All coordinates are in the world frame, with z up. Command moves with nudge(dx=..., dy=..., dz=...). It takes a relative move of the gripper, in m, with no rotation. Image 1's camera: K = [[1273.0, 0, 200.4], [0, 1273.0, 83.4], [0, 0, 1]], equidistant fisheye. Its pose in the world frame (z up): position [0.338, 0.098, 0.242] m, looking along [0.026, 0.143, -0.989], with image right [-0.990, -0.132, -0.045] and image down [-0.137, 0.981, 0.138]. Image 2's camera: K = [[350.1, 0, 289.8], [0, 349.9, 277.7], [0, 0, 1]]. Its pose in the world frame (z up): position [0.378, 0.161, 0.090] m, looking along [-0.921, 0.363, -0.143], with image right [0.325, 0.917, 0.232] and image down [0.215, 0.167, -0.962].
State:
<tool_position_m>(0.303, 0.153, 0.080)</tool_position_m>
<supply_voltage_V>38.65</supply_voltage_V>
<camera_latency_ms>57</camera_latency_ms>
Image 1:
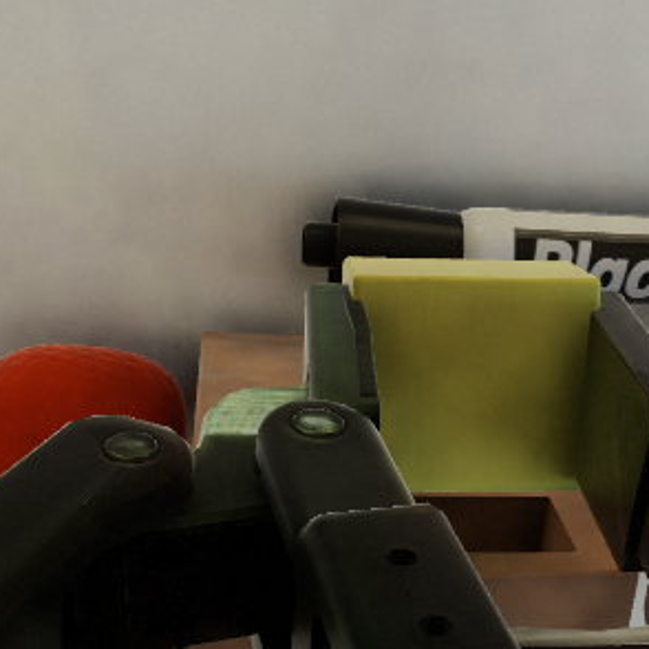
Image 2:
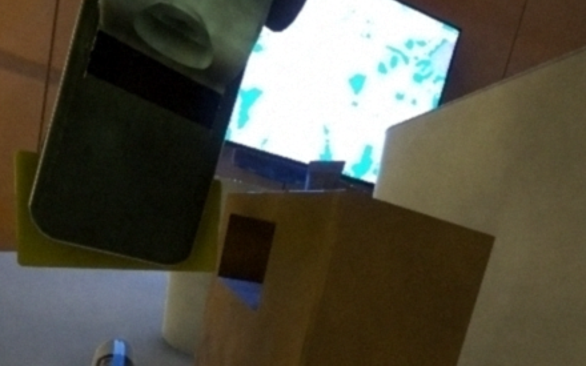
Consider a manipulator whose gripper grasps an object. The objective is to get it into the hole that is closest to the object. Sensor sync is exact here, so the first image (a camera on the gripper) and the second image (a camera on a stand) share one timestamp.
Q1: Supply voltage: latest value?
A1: 38.65 V
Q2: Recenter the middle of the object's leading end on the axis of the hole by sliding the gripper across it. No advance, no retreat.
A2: nudge(dx=-0.001, dy=0.000, dz=-0.006)
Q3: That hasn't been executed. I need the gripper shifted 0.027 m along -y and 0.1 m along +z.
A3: nudge(dx=0.000, dy=-0.027, dz=0.100)
